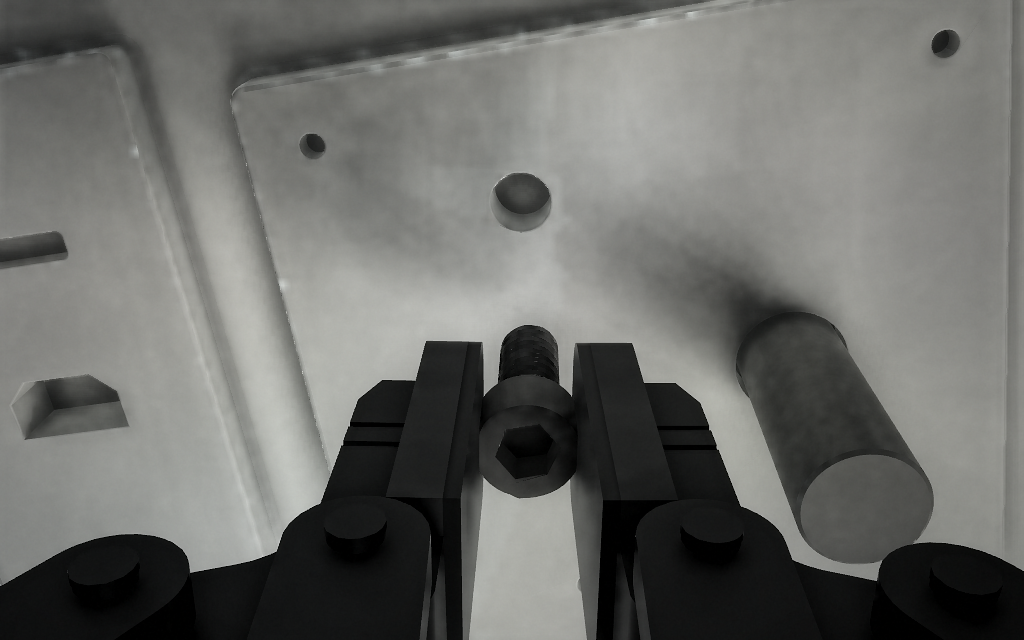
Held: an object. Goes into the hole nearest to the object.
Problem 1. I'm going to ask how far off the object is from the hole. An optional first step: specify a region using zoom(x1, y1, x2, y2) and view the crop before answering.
zoom(250, 130, 720, 600)
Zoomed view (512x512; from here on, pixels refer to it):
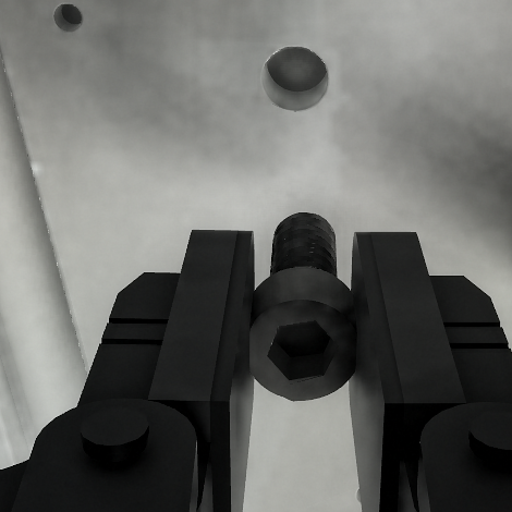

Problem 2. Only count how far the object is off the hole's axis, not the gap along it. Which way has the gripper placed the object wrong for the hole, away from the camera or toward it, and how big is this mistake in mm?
Away from the camera, 17.5 mm.

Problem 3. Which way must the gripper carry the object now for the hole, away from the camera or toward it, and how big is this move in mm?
Toward the camera, 17.5 mm.

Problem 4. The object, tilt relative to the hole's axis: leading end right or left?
Left

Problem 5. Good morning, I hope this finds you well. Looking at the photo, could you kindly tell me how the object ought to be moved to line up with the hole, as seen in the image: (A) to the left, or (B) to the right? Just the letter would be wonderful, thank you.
A

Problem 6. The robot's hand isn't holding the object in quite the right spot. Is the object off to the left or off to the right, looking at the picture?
It's off to the right.
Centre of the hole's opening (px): (294, 79)
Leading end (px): (304, 240)
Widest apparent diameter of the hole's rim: 65 px
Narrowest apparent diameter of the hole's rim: 63 px
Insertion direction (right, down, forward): [0.05, -0.38, 0.92]
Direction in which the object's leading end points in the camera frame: [0.02, -0.39, 0.92]
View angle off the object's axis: 25°
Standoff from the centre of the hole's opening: 1.42 cm
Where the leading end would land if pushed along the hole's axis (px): (307, 199)
